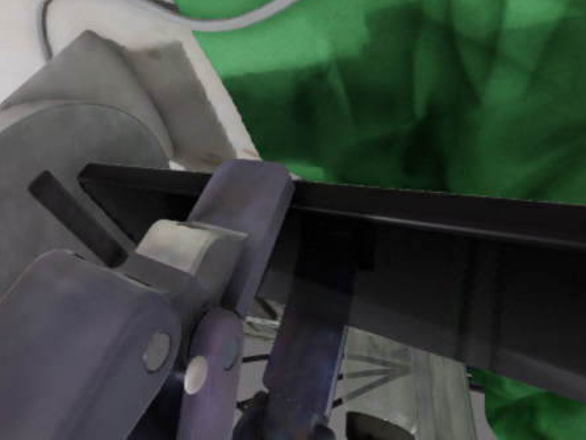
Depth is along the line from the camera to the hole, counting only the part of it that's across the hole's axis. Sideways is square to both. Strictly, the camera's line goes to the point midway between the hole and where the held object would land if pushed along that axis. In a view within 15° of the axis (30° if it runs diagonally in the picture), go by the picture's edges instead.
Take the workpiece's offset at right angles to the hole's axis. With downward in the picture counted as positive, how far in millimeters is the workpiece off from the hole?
-12 mm
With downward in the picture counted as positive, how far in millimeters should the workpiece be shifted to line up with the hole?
+12 mm
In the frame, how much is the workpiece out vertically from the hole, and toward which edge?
12 mm, toward the top edge
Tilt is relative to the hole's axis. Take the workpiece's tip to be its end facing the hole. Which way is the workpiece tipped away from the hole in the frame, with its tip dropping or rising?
dropping
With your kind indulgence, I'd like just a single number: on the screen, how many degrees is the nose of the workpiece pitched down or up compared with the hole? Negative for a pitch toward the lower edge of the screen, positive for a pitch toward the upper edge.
-8°
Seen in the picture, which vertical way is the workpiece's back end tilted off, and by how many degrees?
Up, 8°
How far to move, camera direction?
2 mm toward the camera.
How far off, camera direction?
2 mm too far from the camera.
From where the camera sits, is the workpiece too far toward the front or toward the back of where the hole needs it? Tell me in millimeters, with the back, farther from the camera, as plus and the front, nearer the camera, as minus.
+2 mm
